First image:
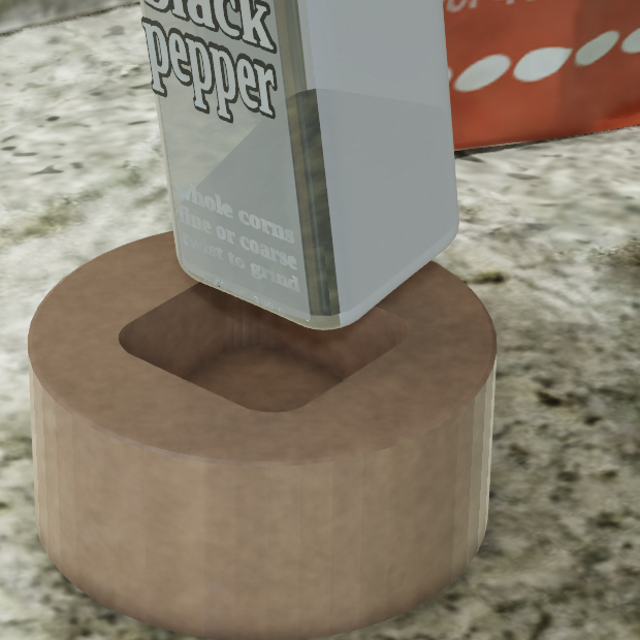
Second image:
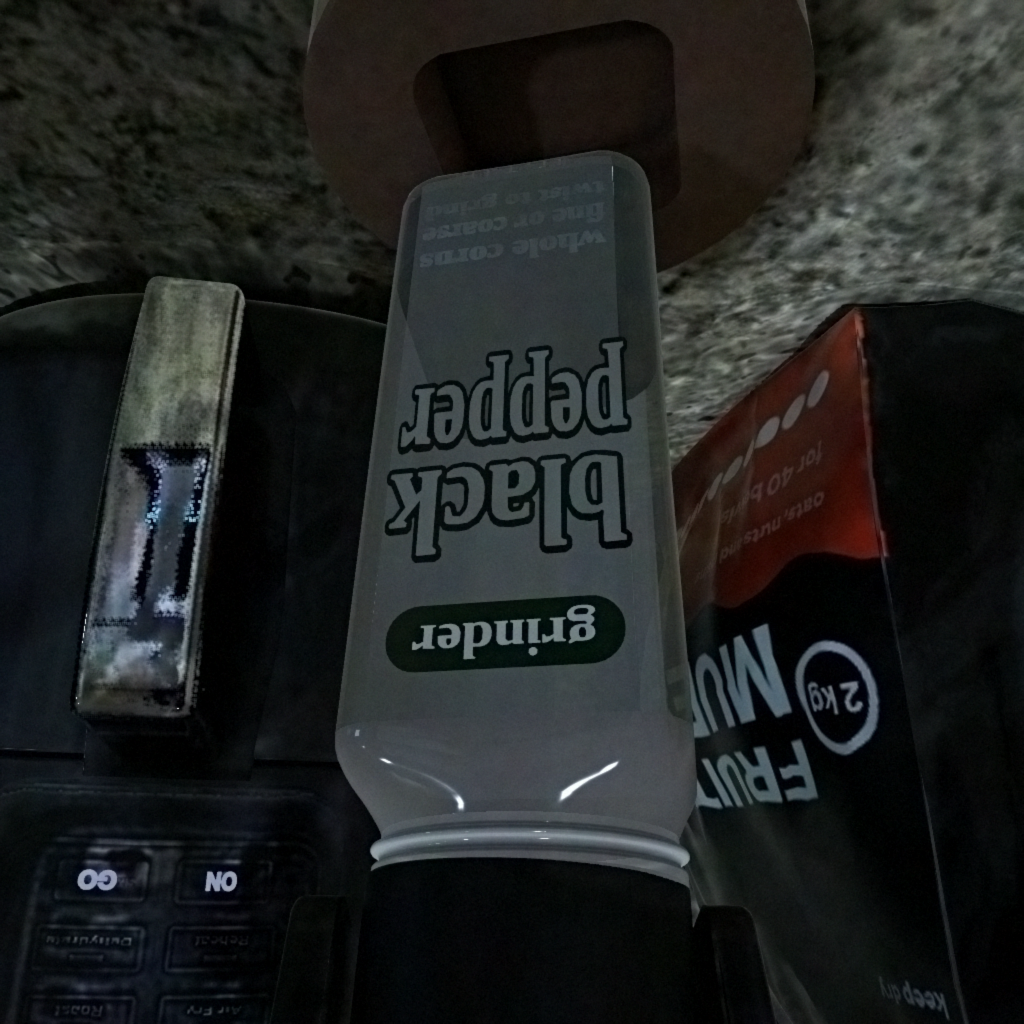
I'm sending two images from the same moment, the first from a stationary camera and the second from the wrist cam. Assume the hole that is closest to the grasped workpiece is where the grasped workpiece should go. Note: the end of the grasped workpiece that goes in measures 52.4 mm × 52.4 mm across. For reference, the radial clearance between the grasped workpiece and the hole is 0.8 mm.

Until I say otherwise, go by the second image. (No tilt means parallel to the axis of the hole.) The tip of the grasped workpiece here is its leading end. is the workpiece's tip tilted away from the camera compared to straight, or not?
yes
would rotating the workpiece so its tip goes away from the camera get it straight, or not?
no
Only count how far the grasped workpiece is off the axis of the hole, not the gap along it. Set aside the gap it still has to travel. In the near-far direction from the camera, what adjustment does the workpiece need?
Move it nearer the camera.
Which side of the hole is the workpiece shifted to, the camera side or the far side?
The far side, 13.7 mm.
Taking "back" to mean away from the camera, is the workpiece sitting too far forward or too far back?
too far back
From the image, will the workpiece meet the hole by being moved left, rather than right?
No
